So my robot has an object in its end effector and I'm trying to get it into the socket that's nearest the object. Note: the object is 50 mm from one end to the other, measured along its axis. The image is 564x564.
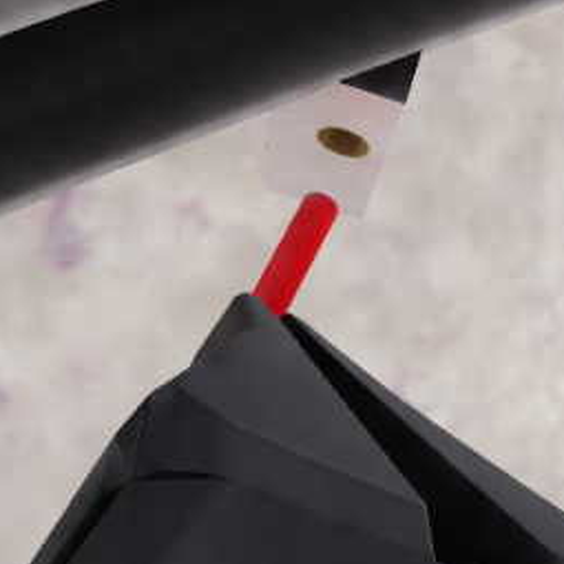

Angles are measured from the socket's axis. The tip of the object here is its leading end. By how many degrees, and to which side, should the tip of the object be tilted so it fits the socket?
8° to the left
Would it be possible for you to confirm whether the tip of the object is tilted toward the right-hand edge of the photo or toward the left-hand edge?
It is tilted toward the right-hand edge.
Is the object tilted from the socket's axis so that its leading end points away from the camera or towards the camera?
Towards
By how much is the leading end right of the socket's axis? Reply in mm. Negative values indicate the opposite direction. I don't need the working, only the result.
+0.3
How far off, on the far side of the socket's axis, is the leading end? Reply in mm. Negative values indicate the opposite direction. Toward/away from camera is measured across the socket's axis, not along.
-1.2
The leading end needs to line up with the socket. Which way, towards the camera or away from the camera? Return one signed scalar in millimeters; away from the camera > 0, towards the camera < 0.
+1.2
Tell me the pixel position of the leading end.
(326, 196)
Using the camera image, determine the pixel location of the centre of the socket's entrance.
(342, 142)
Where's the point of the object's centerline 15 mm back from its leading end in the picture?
(283, 276)
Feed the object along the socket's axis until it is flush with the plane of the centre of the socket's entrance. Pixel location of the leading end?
(345, 140)
